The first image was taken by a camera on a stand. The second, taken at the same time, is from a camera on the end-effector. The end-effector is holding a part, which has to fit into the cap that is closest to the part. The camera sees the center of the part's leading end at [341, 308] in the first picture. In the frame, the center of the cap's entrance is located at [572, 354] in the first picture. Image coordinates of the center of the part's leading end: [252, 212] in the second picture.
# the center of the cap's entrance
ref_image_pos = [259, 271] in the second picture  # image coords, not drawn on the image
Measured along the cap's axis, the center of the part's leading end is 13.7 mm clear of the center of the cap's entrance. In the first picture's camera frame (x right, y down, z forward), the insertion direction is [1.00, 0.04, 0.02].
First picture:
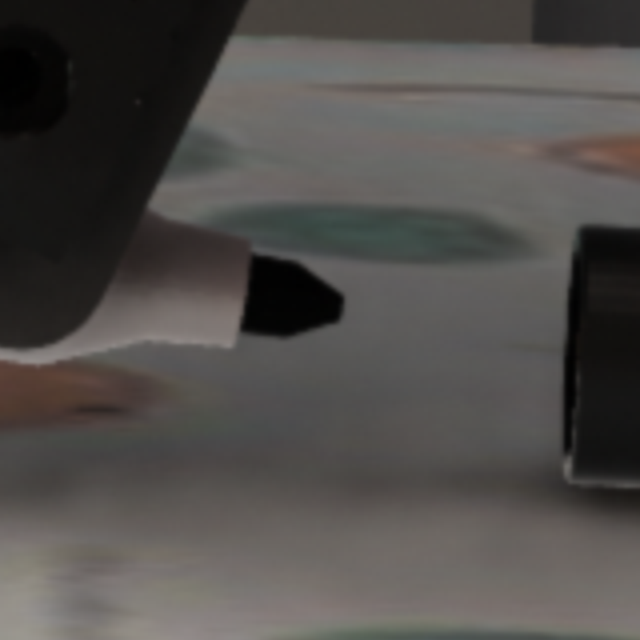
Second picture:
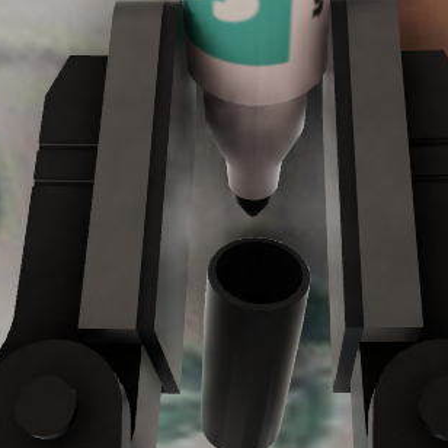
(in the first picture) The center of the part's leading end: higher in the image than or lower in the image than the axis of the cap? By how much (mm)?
Higher, 2.1 mm
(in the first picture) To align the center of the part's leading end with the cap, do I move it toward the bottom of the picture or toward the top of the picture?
Down
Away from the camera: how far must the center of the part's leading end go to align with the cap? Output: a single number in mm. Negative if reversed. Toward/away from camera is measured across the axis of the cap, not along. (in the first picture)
2.5
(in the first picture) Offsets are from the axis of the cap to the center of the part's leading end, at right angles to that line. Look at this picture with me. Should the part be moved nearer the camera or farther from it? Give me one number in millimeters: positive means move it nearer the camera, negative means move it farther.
-2.5 mm
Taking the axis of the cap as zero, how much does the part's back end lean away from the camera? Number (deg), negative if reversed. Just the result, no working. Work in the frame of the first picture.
-5
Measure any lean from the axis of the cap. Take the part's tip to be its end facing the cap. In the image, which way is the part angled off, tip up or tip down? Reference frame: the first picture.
Tip down
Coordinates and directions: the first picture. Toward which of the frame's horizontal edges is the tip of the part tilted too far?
Toward the bottom edge
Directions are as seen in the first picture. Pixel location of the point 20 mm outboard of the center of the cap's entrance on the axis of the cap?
[231, 339]
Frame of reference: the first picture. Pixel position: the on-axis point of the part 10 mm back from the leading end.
[172, 281]
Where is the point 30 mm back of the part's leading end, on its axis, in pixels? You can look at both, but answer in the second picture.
[256, 33]
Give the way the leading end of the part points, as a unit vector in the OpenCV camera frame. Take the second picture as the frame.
[-0.01, 0.65, 0.76]
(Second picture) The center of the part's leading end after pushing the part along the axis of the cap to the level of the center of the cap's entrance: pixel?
[244, 283]
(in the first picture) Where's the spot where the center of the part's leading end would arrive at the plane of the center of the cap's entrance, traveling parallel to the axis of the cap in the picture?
[576, 318]
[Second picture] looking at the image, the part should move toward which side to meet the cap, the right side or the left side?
the right side
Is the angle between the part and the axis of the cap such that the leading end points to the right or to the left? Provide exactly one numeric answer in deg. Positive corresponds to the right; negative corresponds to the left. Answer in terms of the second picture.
3
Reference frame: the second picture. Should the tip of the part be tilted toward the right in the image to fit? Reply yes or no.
no
